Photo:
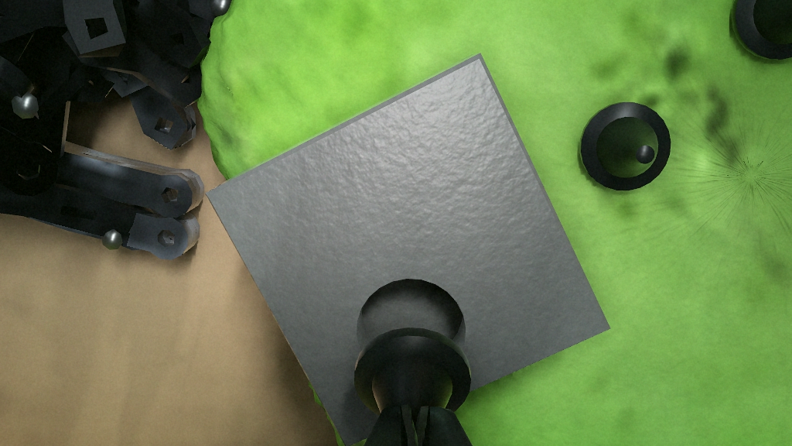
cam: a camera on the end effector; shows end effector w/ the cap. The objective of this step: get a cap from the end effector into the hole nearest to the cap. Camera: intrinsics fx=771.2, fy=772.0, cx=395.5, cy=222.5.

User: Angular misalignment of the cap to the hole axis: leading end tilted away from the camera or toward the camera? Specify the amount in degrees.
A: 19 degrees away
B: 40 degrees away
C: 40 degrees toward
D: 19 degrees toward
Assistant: D
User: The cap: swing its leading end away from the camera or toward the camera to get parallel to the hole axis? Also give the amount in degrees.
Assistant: Away, 19 degrees
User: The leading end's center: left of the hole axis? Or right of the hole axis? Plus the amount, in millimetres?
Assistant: Right, 0.6 mm
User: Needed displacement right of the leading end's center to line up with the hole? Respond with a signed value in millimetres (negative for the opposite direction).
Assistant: -0.6
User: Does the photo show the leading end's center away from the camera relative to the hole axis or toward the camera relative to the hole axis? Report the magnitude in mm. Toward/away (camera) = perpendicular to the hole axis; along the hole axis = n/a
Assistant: Toward, 0.7 mm
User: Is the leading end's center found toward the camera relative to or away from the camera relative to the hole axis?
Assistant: Toward
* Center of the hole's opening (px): (410, 331)
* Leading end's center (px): (412, 368)
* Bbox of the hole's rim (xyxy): [356, 278, 465, 382]
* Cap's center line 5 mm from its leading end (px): (411, 393)
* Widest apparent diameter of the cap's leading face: 114 px
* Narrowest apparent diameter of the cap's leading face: 87 px
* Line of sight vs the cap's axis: 41 degrees
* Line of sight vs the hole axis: 20 degrees
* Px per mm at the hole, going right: 6.3
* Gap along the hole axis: 16.9 mm
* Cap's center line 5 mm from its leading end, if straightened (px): (412, 383)
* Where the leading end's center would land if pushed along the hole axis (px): (414, 327)
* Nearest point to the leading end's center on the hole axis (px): (408, 373)
